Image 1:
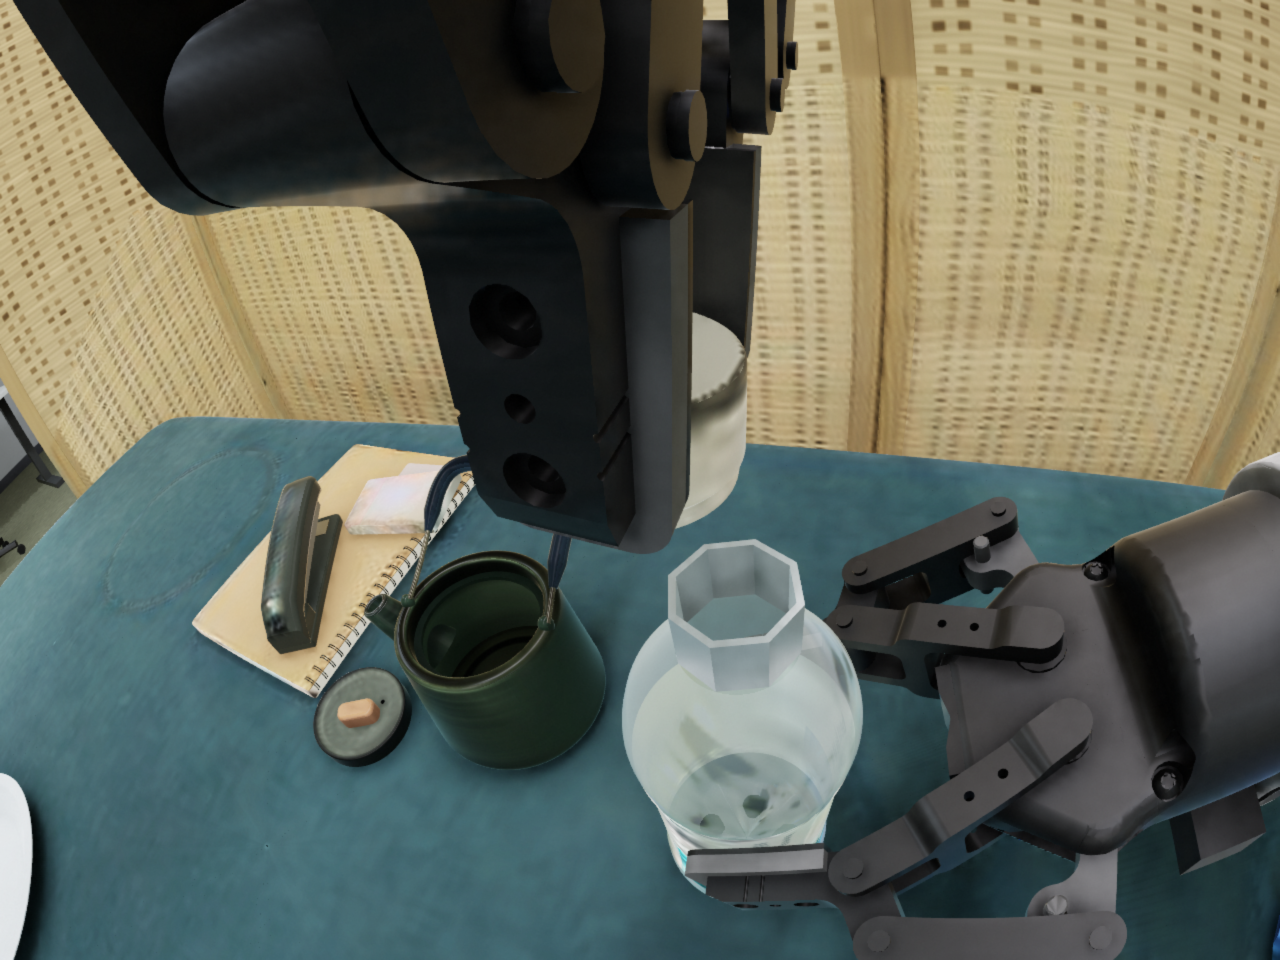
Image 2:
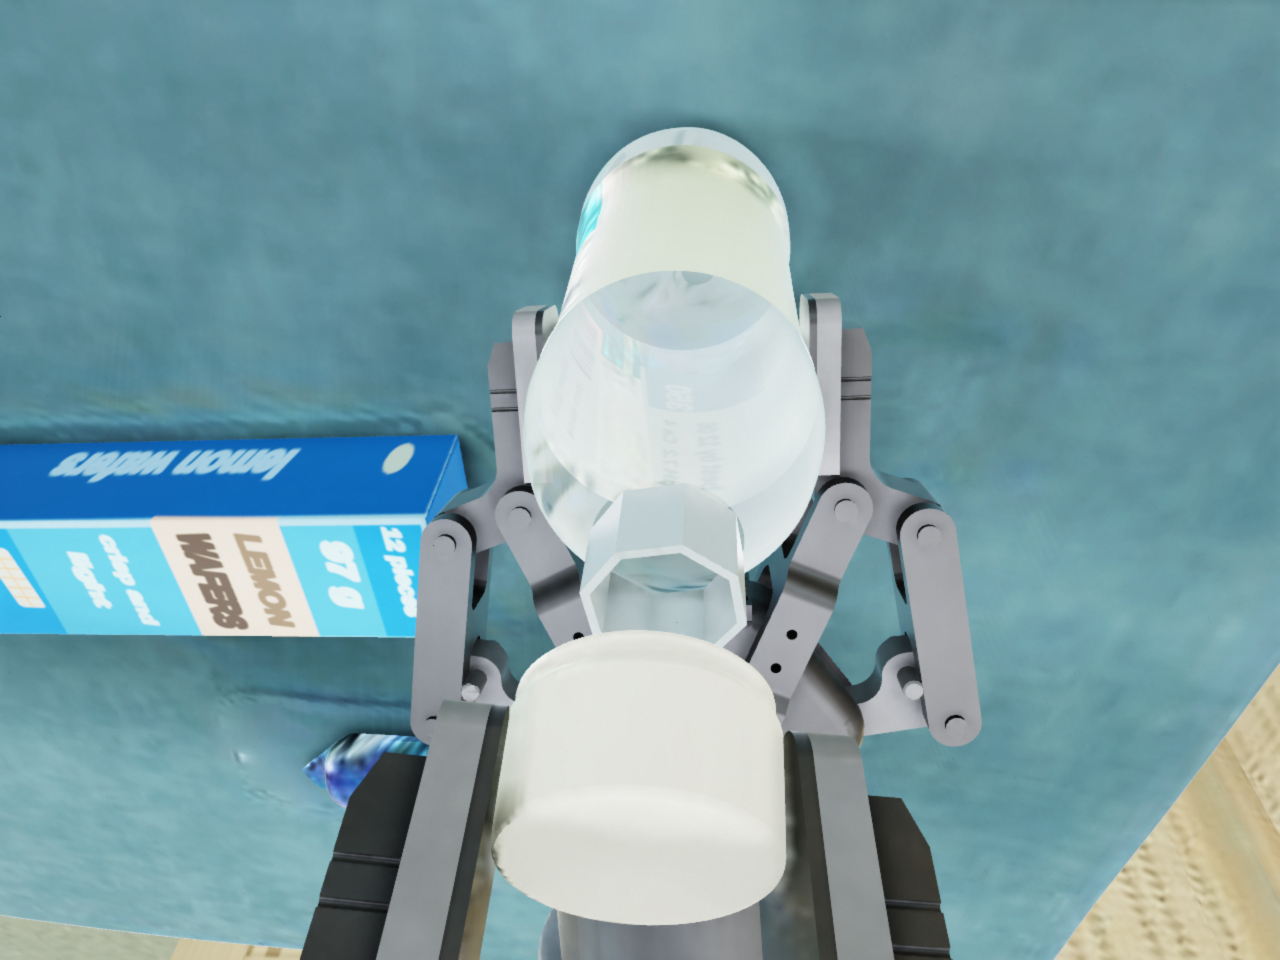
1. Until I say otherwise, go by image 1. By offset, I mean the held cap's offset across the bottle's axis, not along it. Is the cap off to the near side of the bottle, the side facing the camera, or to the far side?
far
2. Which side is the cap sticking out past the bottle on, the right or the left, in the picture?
left
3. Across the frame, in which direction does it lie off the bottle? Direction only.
left
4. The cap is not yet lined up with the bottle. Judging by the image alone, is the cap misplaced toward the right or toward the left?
Toward the left
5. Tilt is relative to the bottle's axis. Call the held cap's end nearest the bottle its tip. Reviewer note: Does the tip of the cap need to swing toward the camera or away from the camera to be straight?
The tip needs to swing 2° toward the camera.
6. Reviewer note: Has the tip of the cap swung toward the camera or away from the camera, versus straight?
The tip has swung 2° away from the camera.
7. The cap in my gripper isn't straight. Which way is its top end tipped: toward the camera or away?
Toward the camera.
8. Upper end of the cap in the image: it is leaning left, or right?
right
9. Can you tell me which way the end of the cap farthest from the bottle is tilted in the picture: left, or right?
Right
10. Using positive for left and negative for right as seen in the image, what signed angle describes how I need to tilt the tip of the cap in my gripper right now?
-7°
